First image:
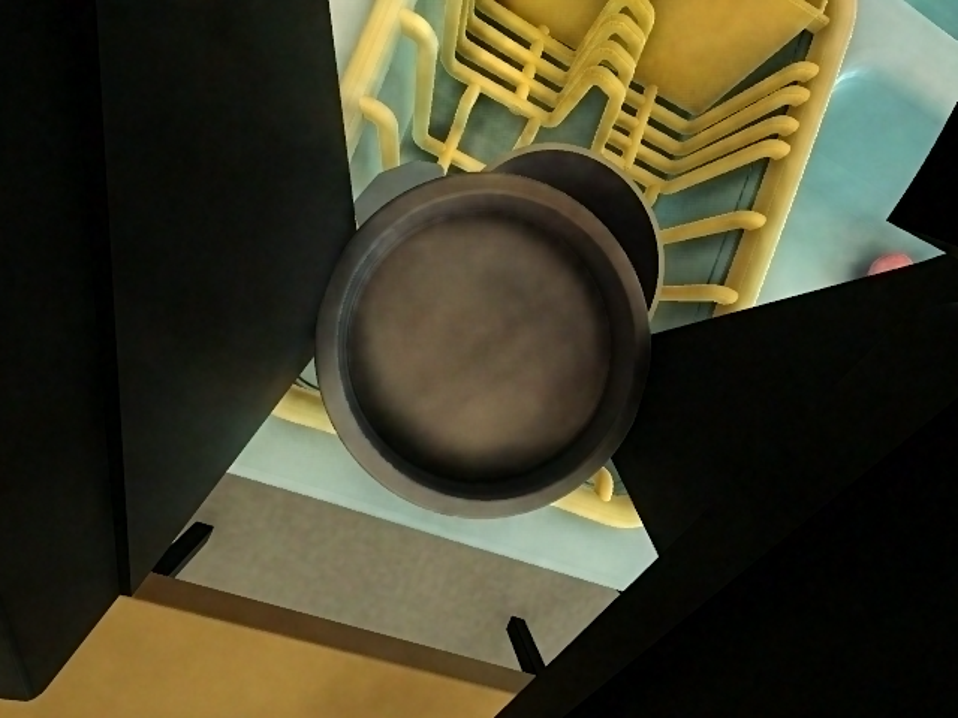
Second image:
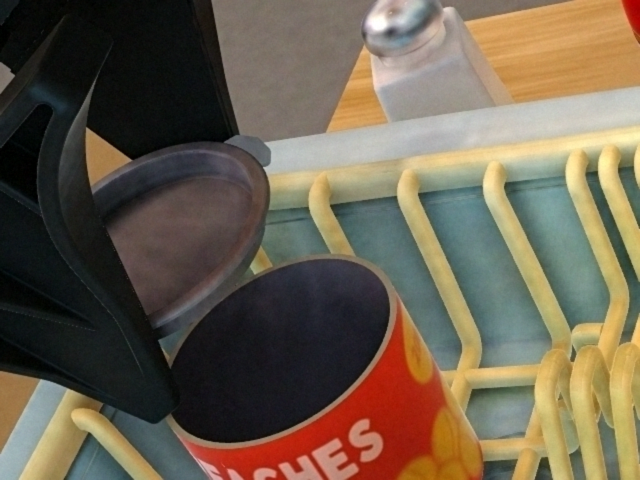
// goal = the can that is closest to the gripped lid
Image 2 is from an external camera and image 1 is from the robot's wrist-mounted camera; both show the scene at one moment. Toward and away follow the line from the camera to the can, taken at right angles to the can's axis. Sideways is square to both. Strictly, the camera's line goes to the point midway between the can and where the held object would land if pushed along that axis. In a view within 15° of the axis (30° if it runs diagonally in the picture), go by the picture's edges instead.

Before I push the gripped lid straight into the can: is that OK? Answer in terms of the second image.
Not yet. Move the gripped lid 12 mm right and 30 mm to the near side. Then push it straight in.
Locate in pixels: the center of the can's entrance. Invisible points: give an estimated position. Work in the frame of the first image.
[559, 263]
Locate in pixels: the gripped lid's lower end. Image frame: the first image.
[488, 348]
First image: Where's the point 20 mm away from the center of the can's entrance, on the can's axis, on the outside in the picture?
[595, 247]
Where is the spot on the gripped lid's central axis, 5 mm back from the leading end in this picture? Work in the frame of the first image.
[494, 349]
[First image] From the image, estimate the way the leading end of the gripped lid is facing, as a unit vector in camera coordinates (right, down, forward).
[-0.23, -0.05, 0.97]
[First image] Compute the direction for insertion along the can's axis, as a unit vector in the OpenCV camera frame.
[-0.20, -0.05, 0.98]
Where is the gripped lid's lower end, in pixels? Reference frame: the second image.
[158, 260]
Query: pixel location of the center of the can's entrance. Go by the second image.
[277, 348]
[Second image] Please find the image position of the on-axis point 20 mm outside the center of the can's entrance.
[239, 289]
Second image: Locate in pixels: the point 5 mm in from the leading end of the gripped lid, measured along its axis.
[149, 246]
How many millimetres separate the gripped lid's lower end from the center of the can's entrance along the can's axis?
19 mm
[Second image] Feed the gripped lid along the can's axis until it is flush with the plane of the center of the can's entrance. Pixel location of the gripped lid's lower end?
[195, 315]
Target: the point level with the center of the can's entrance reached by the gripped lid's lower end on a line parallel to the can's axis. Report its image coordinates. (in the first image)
[471, 346]
